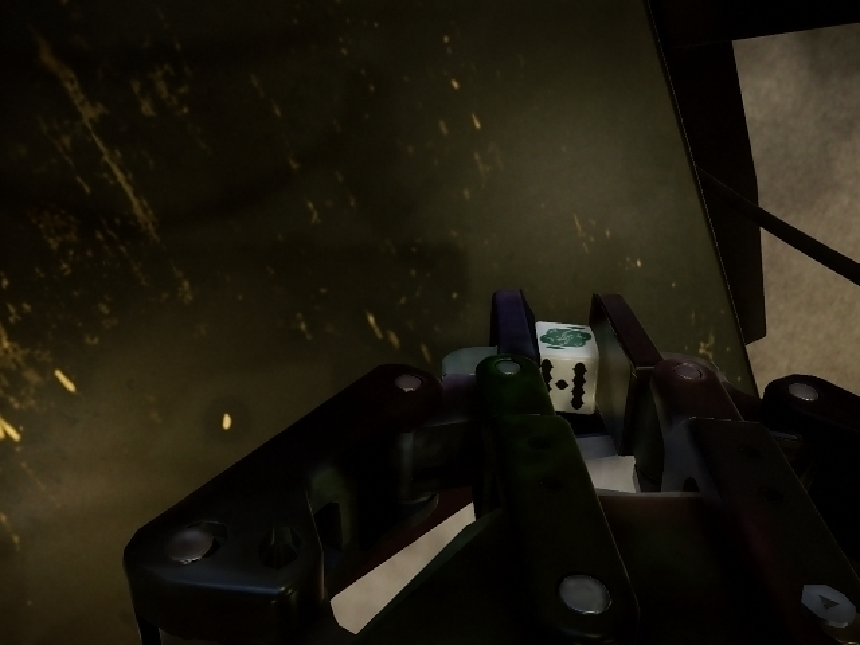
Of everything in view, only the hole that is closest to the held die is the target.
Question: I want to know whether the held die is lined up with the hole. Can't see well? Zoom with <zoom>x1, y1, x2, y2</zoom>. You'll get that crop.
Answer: <zoom>480, 310, 650, 480</zoom>
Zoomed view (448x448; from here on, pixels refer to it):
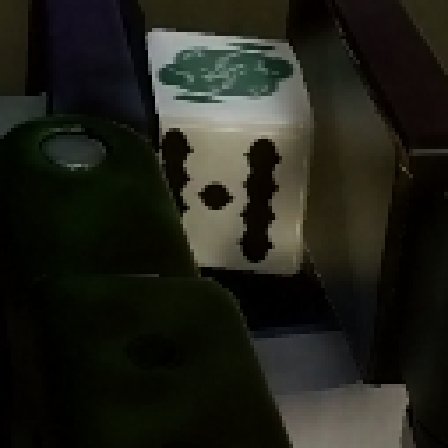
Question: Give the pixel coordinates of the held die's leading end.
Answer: (214, 224)
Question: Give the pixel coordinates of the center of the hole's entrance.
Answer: (208, 289)
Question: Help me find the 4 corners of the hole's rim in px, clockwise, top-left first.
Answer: (87, 259), (254, 244), (337, 321), (155, 340)
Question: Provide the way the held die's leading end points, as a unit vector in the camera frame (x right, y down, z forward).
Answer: [0.01, 0.89, 0.46]
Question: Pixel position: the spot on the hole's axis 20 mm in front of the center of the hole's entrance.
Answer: (221, 80)
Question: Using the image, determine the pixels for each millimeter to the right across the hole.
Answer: 11.1
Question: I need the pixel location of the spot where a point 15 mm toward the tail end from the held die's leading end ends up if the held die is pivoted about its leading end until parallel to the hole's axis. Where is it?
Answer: (224, 69)
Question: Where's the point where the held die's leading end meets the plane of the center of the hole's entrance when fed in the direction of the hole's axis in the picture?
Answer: (211, 269)
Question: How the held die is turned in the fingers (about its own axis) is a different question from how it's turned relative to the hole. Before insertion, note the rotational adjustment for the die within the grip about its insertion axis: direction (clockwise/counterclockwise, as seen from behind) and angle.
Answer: Counterclockwise, 11°
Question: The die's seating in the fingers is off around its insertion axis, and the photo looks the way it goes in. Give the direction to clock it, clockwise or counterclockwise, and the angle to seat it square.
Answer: counterclockwise, 11°
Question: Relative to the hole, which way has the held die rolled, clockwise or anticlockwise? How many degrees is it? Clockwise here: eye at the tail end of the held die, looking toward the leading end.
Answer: clockwise, 26°
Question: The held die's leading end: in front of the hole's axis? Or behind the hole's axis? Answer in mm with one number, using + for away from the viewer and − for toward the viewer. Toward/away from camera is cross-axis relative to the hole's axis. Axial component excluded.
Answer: 4.6
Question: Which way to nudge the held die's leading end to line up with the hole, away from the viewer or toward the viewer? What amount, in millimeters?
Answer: toward, 4.6 mm
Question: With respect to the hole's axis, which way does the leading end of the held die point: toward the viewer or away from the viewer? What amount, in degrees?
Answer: away, 10°
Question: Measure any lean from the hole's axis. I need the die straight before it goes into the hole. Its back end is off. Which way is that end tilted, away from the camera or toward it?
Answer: Toward the camera.
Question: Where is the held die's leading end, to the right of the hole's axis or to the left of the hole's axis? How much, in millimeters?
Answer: right, 0.2 mm
